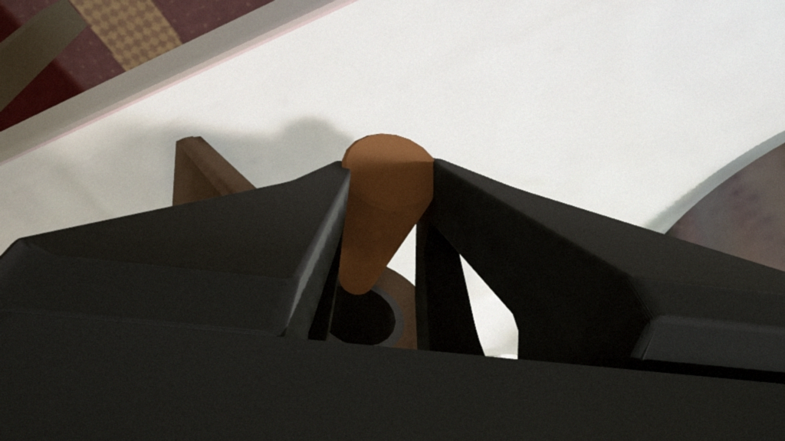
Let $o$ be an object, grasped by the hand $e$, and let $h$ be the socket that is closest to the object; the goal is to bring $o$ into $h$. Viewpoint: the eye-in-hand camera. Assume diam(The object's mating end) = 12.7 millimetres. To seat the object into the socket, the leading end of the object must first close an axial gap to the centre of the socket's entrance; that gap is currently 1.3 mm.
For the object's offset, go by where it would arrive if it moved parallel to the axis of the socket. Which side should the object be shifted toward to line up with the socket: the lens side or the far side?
the lens side

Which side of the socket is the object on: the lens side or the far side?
the far side

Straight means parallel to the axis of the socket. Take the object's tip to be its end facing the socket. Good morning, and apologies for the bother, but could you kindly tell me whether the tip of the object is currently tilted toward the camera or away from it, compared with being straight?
Away

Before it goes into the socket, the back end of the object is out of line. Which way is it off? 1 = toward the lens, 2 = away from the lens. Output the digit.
1

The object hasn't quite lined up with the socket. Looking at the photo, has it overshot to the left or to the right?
It has overshot to the left.

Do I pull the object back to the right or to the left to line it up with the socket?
right

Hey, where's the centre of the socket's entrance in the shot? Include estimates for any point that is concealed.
[357, 314]

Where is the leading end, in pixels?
[355, 282]

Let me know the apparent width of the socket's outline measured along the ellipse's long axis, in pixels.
78 px

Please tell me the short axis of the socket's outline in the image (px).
58 px

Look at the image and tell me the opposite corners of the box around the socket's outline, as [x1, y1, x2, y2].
[318, 285, 395, 345]

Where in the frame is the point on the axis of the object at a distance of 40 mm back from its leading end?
[392, 168]

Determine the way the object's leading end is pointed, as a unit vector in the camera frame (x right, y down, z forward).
[-0.21, 0.57, 0.80]

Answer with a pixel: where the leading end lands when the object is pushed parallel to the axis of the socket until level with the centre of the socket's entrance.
[354, 285]

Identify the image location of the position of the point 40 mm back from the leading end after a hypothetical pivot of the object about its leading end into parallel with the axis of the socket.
[406, 132]
